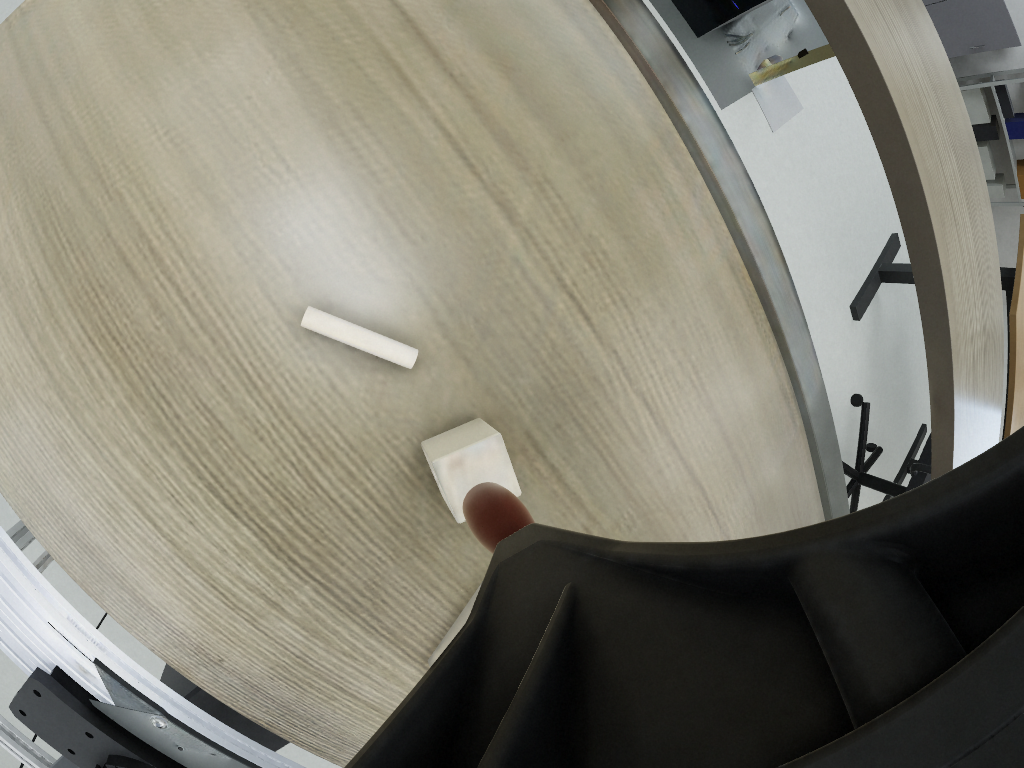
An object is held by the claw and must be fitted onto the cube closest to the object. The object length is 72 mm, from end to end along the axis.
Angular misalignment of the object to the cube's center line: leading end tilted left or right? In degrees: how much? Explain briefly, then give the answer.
Leading end at (486, 505)
20 mm back along its center line: (501, 524)
If it were straight, that would be at (505, 530)
The difference has a component of 3.6 px left
At about 3.03 px/mm, that's 3.6 / 3.03 = 1.2 mm
Its tail end leans asin(1.2 / 20) = 3° that way, so its leading end points right
=> Right, 3 degrees

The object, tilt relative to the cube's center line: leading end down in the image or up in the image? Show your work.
Leading end at (486, 505)
20 mm back along its center line: (501, 524)
If it were straight, that would be at (505, 530)
The difference has a component of 6.1 px up in the image
At about 2.76 px/mm, that's 6.1 / 2.76 = 2.2 mm
Its tail end leans asin(2.2 / 20) = 6° that way, so its leading end points down in the image
=> Down

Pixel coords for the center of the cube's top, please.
(479, 480)

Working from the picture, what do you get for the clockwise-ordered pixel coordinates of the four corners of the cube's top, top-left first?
(431, 463), (501, 433), (523, 495), (458, 525)

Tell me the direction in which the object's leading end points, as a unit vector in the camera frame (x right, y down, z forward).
[-0.29, -0.05, 0.95]

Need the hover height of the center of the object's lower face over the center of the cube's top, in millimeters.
17.8 mm

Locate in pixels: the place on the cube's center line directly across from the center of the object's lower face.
(494, 498)

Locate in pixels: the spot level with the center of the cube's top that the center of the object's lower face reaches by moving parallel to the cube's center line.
(472, 486)
